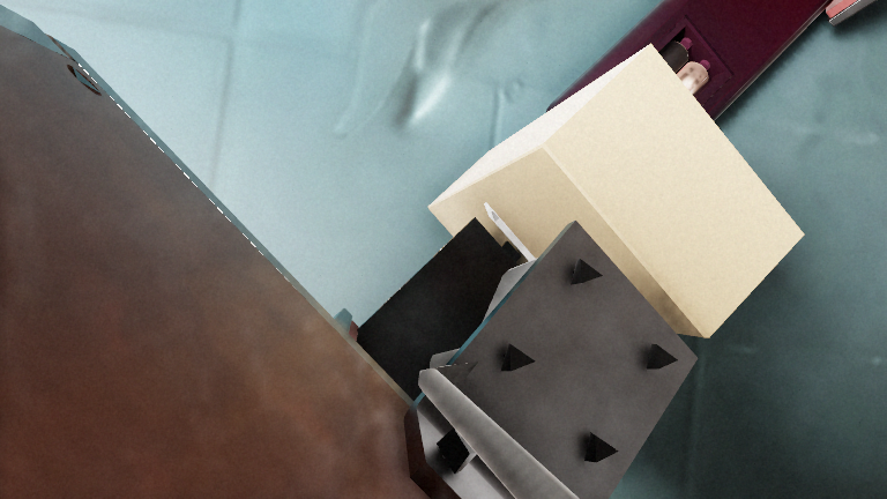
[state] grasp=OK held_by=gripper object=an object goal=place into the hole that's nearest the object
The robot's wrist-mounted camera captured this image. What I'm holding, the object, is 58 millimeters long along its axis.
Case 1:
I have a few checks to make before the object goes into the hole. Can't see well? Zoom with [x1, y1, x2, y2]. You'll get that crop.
[350, 130, 640, 420]
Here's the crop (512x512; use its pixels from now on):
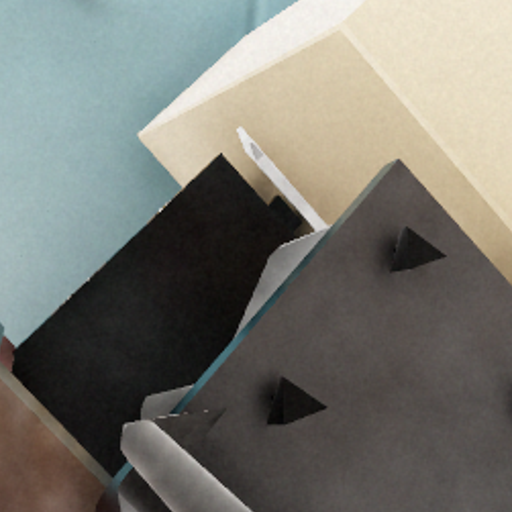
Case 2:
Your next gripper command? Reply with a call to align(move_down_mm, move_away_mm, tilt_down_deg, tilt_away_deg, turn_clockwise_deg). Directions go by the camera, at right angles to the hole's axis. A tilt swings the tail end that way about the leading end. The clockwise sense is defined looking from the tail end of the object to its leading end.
align(3.3, -1.6, -1, 4, 0)
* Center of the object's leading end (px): [288, 208]
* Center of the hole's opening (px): [310, 216]
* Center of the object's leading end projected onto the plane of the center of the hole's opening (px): [294, 203]
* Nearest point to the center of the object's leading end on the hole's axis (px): [305, 221]
